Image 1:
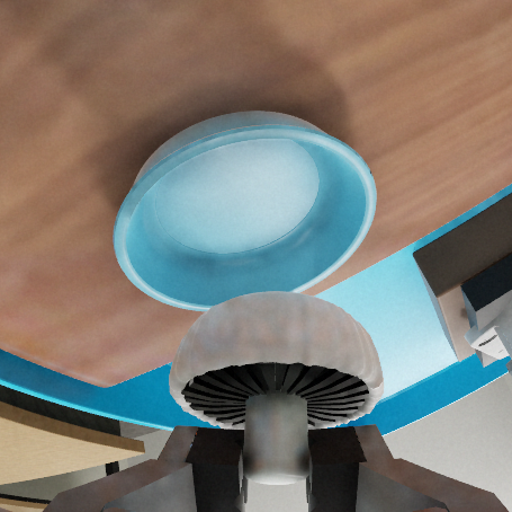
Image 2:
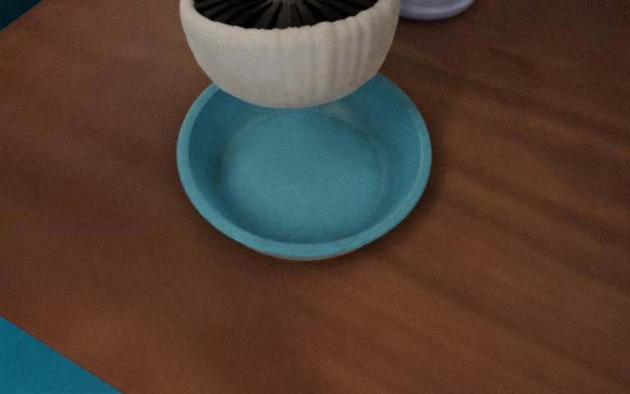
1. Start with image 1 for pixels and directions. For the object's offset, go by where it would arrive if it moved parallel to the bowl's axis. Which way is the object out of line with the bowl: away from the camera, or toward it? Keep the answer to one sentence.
It is out of line away from the camera.

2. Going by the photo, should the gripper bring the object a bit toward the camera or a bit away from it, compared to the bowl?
A bit toward the camera, 3 mm.

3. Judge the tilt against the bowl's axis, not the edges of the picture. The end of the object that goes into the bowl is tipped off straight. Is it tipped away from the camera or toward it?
away

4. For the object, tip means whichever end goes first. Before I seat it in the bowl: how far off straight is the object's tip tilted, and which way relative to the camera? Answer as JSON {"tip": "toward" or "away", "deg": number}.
{"tip": "away", "deg": 8}

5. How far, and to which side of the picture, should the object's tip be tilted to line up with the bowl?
15° to the left

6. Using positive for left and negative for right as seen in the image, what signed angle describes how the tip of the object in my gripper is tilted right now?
-15°
